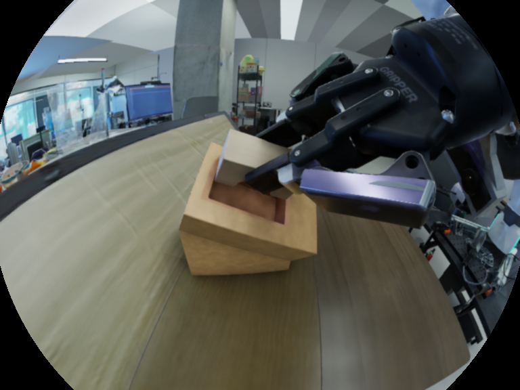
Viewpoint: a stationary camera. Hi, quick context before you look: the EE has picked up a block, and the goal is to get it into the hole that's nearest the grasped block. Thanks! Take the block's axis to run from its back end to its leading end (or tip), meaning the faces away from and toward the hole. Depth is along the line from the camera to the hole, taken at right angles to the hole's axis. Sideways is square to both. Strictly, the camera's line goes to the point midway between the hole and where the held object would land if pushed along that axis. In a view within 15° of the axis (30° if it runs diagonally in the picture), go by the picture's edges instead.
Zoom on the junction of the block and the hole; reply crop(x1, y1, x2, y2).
crop(160, 100, 300, 240)
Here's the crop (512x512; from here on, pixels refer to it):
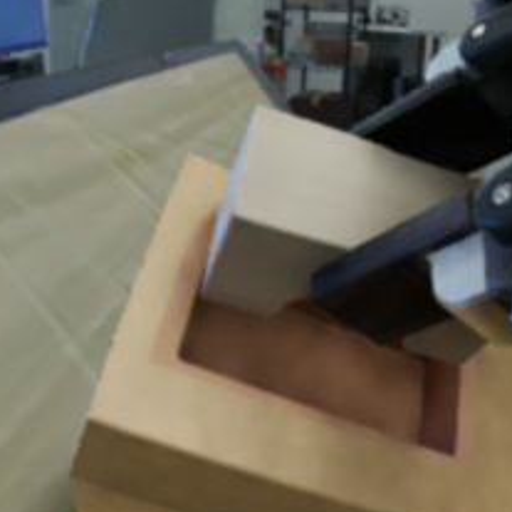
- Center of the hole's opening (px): (336, 344)
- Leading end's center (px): (343, 279)
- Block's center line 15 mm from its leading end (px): (369, 241)
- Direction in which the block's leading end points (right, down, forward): [-0.39, 0.44, 0.81]
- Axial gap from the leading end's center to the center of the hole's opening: 5.3 mm
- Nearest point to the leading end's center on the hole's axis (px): (347, 333)
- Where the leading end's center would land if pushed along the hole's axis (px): (332, 290)
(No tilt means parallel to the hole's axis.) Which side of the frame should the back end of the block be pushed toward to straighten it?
Right
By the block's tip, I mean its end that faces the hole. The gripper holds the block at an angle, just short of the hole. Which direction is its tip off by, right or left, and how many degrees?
Right, 4 degrees
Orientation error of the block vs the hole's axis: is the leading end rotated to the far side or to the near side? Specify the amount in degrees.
Far side, 4°
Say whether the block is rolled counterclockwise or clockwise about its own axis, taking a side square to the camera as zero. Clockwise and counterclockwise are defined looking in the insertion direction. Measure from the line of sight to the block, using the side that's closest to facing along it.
Counterclockwise
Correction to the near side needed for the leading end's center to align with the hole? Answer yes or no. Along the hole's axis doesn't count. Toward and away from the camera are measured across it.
Yes
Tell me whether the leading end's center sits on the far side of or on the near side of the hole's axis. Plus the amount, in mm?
Far side, 10.4 mm
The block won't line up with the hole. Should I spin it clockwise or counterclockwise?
Spin it 5° clockwise.
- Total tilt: 6°
